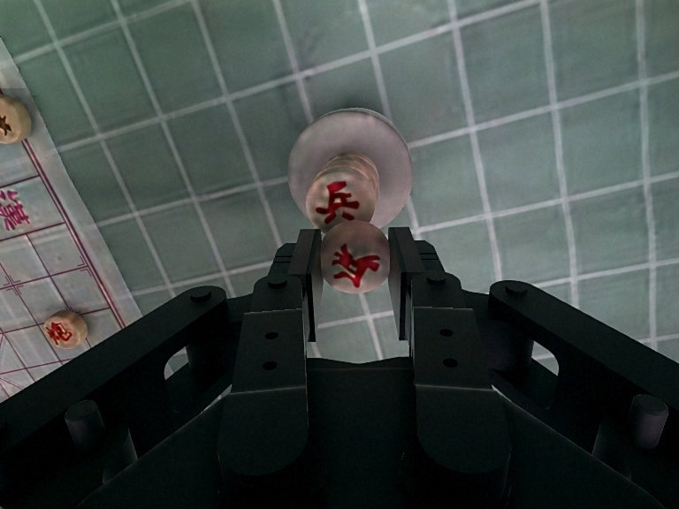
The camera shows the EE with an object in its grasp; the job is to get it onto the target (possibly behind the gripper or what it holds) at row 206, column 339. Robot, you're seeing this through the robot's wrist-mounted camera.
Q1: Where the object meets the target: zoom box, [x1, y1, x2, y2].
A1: [240, 110, 460, 330]
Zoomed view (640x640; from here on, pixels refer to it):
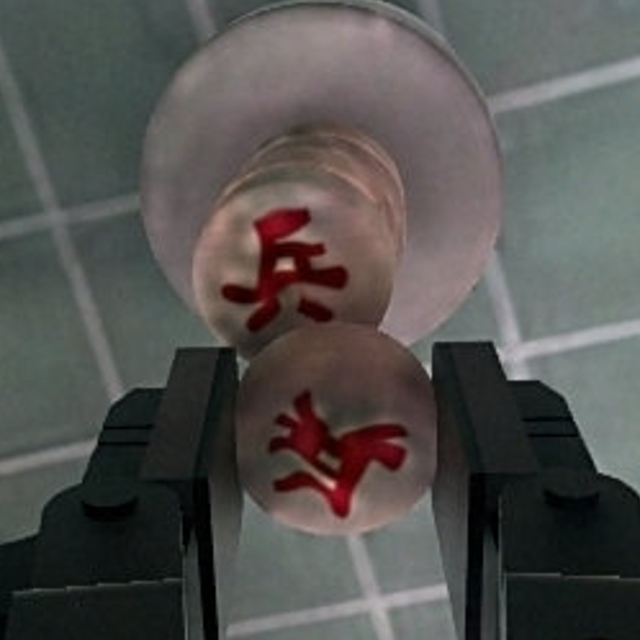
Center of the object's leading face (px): [335, 410]
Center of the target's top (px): [289, 281]
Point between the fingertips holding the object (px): [336, 442]
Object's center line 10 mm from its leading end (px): [336, 451]
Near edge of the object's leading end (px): [363, 321]
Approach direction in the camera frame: [0.11, -0.39, 0.92]
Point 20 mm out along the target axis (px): [269, 335]
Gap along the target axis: 5.3 mm
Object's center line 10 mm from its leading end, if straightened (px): [328, 443]
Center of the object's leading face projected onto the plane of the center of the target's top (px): [338, 394]
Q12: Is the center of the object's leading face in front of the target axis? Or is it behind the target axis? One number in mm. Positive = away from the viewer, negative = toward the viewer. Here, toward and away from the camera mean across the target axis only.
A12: 12.5
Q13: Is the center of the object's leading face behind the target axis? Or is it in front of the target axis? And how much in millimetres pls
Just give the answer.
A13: Behind, 12.5 mm
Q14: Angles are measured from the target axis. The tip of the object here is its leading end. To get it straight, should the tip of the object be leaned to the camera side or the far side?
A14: Lean it 5° to the far side.
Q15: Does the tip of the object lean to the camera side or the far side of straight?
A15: It leans to the camera side, by 5°.
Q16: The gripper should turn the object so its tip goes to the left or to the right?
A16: So the tip goes to the right.
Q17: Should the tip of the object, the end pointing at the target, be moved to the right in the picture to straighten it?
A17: Yes
